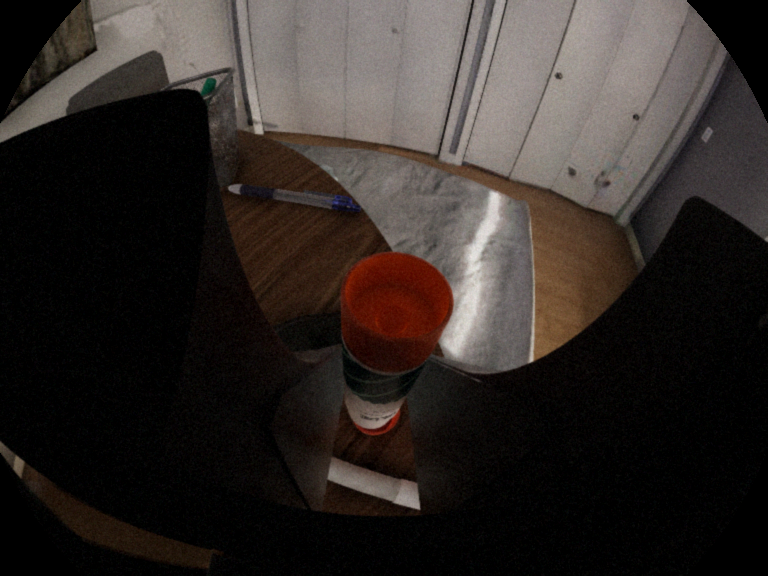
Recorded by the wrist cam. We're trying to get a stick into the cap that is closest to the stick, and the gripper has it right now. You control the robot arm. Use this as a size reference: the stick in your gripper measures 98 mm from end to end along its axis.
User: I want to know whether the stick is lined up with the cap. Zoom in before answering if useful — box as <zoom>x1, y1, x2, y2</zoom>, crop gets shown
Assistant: <zoom>300, 320, 460, 480</zoom>
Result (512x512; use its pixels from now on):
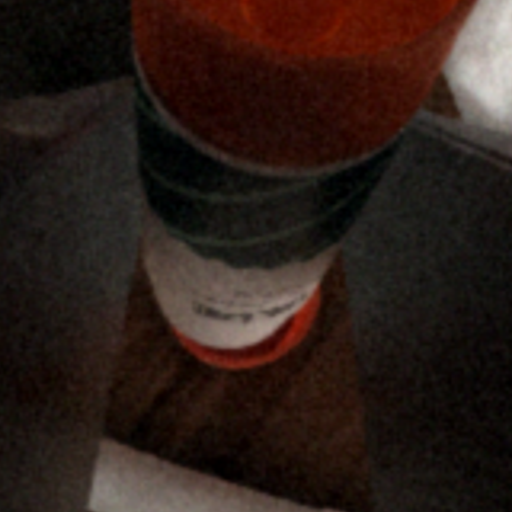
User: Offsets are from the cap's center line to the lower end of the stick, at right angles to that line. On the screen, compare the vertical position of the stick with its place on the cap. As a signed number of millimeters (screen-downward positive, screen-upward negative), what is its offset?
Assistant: -1.0 mm
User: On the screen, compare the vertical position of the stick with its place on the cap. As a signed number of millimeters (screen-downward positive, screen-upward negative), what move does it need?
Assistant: +1.0 mm
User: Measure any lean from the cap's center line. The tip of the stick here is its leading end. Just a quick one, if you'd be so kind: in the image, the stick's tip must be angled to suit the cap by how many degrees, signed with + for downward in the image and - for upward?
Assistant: -8°
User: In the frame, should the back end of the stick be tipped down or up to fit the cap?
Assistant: down
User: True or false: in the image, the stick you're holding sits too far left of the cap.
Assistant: True
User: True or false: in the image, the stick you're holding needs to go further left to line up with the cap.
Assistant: False
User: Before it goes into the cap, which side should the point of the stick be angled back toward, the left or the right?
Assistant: It should be angled back toward the right.
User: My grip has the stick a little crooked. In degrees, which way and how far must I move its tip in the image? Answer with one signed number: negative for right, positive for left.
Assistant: -2°
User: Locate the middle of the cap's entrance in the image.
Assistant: (241, 288)
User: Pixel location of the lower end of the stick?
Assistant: (225, 279)
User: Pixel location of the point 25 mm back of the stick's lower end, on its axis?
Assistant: (237, 232)
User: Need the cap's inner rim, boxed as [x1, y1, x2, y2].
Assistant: [168, 218, 313, 359]
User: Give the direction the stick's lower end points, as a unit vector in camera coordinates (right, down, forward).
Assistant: [-0.11, 0.63, 0.77]
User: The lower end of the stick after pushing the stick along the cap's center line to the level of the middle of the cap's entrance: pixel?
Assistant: (225, 281)
